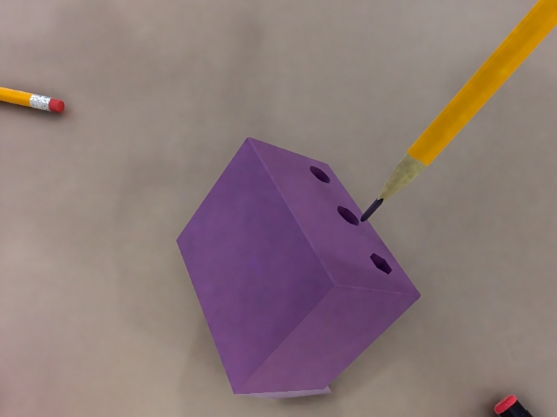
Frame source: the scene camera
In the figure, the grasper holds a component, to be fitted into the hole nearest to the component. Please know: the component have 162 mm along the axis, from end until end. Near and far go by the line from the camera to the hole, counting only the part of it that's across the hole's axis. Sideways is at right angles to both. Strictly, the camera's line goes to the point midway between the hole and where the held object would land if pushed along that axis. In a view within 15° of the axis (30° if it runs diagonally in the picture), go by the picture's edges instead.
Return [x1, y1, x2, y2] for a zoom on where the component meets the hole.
[320, 150, 430, 260]
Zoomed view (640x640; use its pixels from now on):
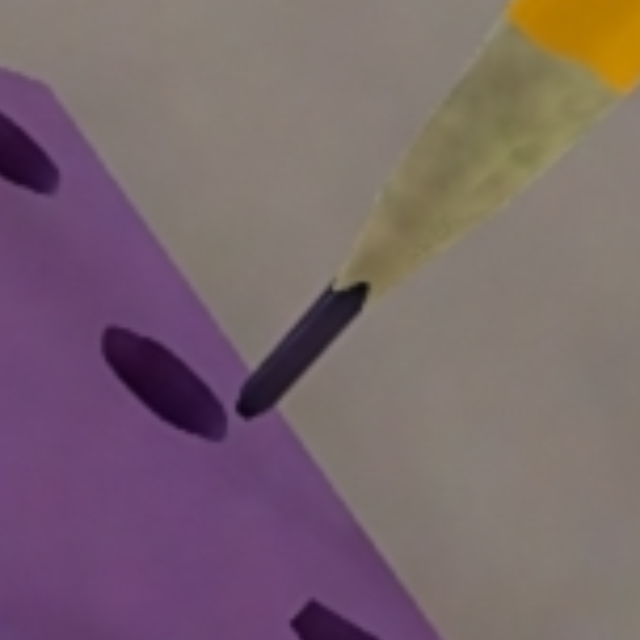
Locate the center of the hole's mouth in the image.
(164, 383)
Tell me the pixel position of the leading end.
(241, 414)
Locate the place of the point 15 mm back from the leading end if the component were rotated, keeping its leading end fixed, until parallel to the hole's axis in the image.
(423, 209)
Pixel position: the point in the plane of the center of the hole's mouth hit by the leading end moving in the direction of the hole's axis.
(210, 449)
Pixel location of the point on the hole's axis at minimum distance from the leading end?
(195, 347)
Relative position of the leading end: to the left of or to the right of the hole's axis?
right
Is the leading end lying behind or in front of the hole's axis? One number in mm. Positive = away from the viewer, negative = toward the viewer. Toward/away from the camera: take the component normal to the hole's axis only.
-3
